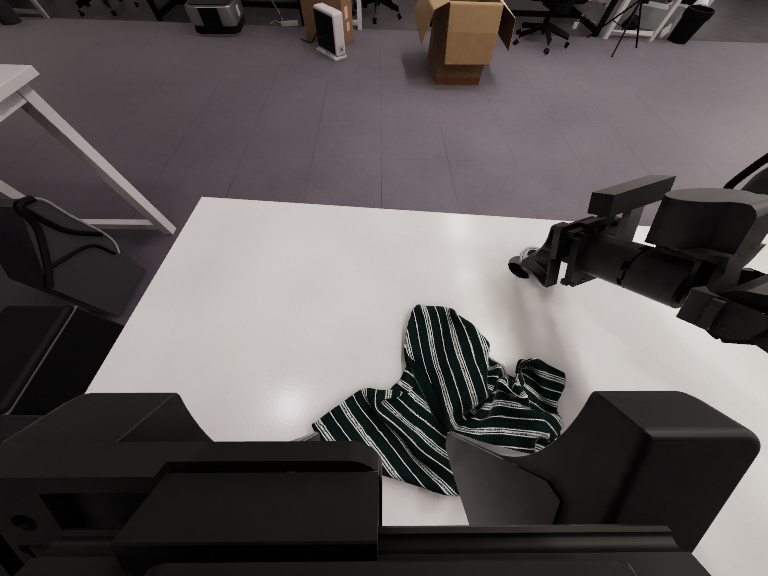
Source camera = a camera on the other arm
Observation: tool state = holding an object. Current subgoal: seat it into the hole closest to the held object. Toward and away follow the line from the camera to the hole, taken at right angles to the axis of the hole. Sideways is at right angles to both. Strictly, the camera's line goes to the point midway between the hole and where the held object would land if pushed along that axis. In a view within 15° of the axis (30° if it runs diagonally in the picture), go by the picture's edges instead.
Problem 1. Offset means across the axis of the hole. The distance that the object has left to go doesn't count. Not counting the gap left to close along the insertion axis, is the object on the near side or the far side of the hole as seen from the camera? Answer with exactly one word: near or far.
far

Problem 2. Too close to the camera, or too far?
Too far.

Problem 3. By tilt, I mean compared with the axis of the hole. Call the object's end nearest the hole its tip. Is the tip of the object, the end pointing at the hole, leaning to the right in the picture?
No

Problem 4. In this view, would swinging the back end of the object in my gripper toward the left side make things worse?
No

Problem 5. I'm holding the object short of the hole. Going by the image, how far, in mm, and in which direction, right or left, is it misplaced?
8.2 mm, right

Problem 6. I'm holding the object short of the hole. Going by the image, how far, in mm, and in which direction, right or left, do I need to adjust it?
8.2 mm, left

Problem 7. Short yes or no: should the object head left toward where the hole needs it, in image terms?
Yes
